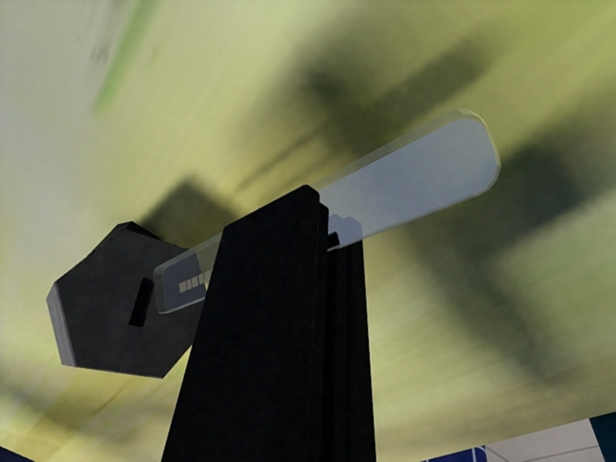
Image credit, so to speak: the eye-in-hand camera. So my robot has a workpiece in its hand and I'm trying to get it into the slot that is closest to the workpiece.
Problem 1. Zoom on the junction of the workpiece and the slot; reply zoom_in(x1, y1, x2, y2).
zoom_in(100, 230, 240, 370)
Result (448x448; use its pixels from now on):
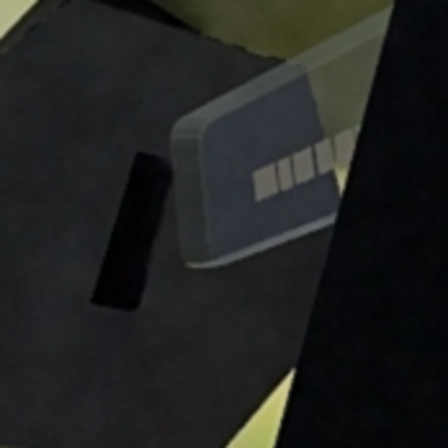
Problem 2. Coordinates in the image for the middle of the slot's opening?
(137, 230)
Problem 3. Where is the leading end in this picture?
(190, 196)
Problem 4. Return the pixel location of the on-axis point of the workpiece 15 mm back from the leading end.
(288, 152)
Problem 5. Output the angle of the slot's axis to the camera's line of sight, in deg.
14.5
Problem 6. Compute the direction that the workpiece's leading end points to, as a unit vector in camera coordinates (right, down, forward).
[-0.73, 0.32, 0.60]
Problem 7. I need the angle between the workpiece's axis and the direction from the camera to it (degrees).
30.9
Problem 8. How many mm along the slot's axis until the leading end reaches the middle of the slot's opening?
Can't tell exactly when looking along the axis: about 5 to 18 mm. A look from the side would help.
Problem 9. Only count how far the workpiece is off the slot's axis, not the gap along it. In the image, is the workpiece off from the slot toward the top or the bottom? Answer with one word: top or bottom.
top
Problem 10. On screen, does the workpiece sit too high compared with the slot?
Yes
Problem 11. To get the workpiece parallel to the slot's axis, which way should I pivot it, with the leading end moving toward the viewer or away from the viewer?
Away
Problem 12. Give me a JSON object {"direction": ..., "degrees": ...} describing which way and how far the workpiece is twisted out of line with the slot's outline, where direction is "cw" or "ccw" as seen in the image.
{"direction": "ccw", "degrees": 19.2}
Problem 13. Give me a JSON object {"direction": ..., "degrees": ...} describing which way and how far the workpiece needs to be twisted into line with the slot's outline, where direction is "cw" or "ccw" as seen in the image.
{"direction": "cw", "degrees": 19.2}
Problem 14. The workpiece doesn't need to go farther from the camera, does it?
No, it doesn't.
